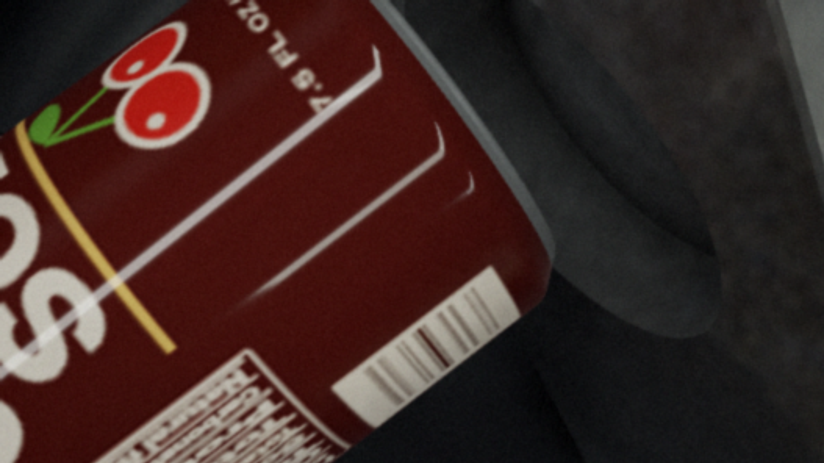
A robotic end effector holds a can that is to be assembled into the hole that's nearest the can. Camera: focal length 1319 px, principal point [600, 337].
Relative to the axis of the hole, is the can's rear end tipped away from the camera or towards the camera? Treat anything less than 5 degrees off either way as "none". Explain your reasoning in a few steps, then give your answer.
If it were straight, the can would be seen about 70° from end-on
It's seen about 84° from end-on
Its rear end leans 84 - 70 = 14° away from the camera, so its leading end points towards the camera
=> Away
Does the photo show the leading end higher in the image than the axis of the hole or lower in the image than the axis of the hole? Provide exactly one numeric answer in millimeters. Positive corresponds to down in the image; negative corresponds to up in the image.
-15.5
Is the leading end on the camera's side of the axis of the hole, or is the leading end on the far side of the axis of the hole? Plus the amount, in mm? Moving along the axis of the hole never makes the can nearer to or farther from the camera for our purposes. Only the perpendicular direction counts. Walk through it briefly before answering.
Leading end at [442, 104], hole at [555, 164]
Gap along the axis ≈ 6.2 mm
Pushed straight in, it lands at [476, 78]
Its miss has a component of 9.0 px away from the camera
Scale that way ≈ 2.76 px/mm
Offset = 9.0 / 2.76 = 3.3 mm
=> 3.3 mm to the far side
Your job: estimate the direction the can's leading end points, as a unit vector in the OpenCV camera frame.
[0.79, -0.61, 0.10]
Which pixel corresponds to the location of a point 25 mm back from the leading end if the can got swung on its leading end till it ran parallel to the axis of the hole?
[297, 216]
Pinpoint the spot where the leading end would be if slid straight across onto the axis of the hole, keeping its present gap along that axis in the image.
[522, 191]
